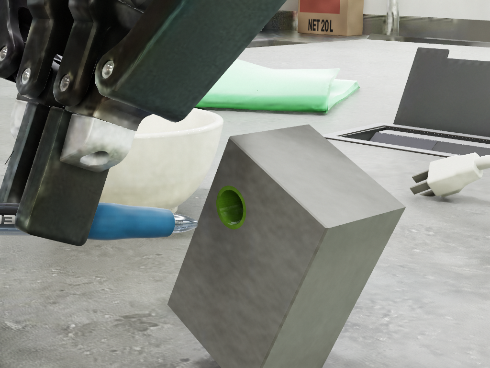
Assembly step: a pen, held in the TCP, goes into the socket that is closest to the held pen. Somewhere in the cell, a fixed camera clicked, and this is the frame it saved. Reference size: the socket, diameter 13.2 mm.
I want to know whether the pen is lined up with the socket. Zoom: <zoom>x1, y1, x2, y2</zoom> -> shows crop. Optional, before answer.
<zoom>120, 120, 280, 280</zoom>
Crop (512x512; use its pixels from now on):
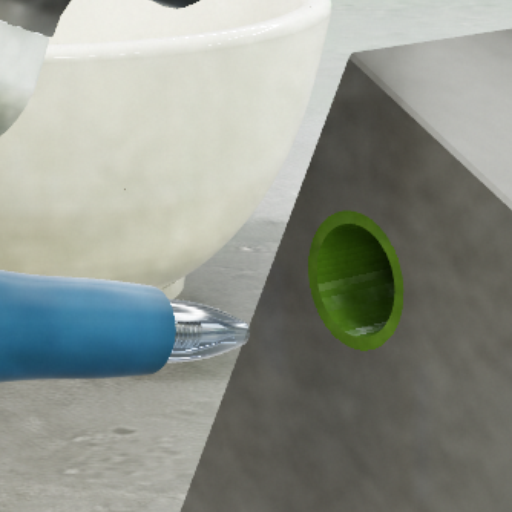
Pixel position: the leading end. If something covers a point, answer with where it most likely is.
x=241, y=331
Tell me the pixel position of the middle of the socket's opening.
x=355, y=280
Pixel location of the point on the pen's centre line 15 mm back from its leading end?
x=134, y=328
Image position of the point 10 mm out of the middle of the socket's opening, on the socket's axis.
x=289, y=295
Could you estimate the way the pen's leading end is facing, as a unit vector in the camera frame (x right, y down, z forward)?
[0.72, 0.05, 0.70]
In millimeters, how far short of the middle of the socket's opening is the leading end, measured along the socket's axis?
17.7 mm
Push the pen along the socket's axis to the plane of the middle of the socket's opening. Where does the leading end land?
x=359, y=303
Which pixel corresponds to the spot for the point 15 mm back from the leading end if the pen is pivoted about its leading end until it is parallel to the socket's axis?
x=133, y=356
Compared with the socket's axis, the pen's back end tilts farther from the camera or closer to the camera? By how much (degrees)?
4° closer
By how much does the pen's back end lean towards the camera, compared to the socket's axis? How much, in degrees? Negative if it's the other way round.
4
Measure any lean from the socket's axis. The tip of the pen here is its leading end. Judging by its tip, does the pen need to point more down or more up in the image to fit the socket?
up
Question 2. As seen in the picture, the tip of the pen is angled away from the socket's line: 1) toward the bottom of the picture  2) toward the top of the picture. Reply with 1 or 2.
1
